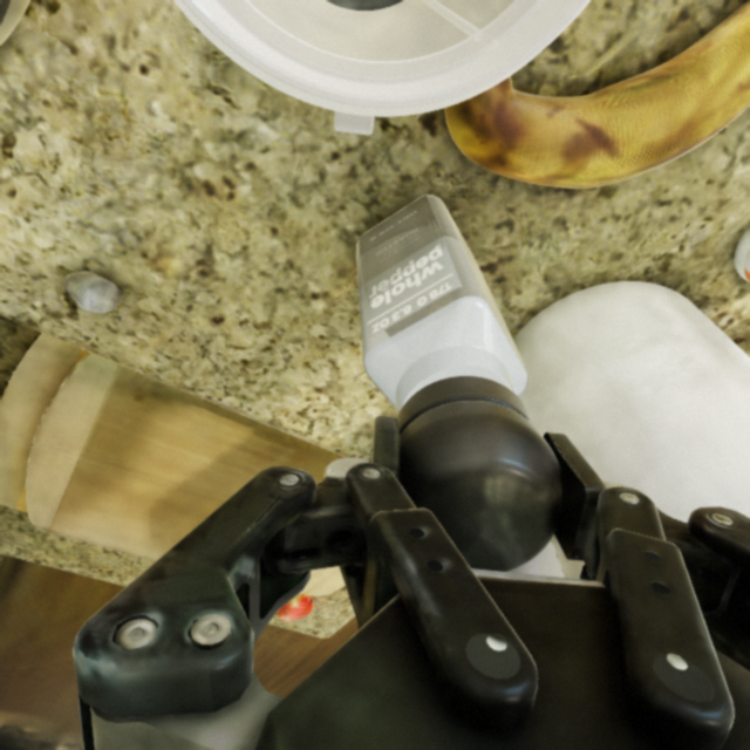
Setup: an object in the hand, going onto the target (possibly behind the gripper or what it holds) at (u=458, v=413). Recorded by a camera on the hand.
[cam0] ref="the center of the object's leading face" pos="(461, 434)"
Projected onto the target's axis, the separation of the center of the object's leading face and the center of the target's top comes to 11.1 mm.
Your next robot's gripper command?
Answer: Tilt the object's back end 3° right and 9° farther from the camera, pivoting on its leading end. Shift the object 0.8 mm right. Then push it straight on.
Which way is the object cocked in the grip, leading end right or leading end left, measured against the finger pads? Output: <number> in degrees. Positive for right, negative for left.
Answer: -1
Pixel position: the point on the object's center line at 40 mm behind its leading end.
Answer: (477, 520)
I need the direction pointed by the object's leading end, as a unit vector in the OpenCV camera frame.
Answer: [0.04, -0.49, 0.87]
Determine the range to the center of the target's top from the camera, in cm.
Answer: 19.0 cm
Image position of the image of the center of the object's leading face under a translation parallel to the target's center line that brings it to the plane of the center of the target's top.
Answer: (455, 413)
